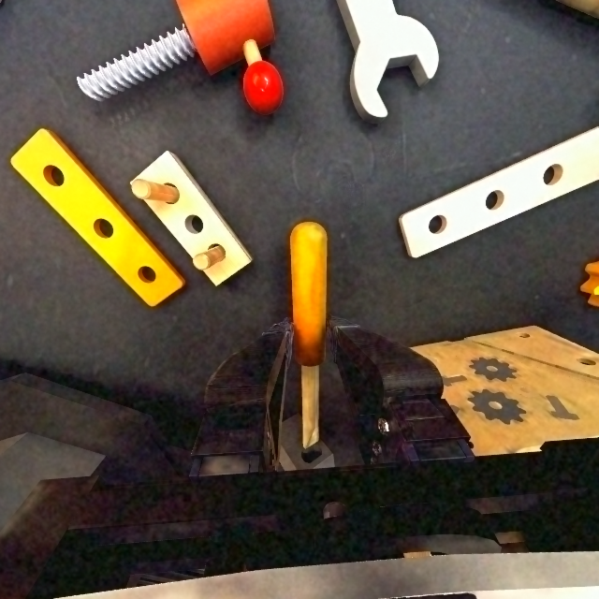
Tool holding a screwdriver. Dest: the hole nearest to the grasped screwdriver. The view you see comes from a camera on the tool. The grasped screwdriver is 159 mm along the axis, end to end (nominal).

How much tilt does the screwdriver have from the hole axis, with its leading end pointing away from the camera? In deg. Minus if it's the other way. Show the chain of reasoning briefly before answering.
If it were straight, the screwdriver would be seen about 39° from end-on
It's seen about 38° from end-on
Its rear end leans 39 - 38 = 1° closer to the camera, so its leading end points farther from the camera
So: 1
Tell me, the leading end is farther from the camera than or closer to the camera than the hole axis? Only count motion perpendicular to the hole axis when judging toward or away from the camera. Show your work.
Leading end at (310, 443), hole at (311, 453)
Gap along the axis ≈ 0.8 mm
Pushed straight in, it lands at (311, 444)
Its miss has a component of 8.5 px farther from the camera
Scale that way ≈ 1.25 px/mm
Offset = 8.5 / 1.25 = 6.8 mm
So: Farther
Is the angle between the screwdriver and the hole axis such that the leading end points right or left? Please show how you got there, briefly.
Leading end at (310, 443)
50 mm back along its center line: (310, 390)
If it were straight, that would be at (302, 390)
The difference has a component of 7.4 px right
At about 1.47 px/mm, that's 7.4 / 1.47 = 5.0 mm
Its rear end leans asin(5.0 / 50) = 6° that way, so its leading end points left
So: Left
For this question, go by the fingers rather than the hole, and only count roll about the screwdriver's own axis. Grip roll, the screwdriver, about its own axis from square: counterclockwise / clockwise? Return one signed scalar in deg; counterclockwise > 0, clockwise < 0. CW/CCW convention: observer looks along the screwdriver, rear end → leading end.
31
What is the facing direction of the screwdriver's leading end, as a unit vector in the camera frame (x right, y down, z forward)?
[0.02, 0.94, 0.35]
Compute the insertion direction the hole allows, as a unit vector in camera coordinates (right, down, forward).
[0.13, 0.93, 0.33]
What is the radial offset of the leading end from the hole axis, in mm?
6.8
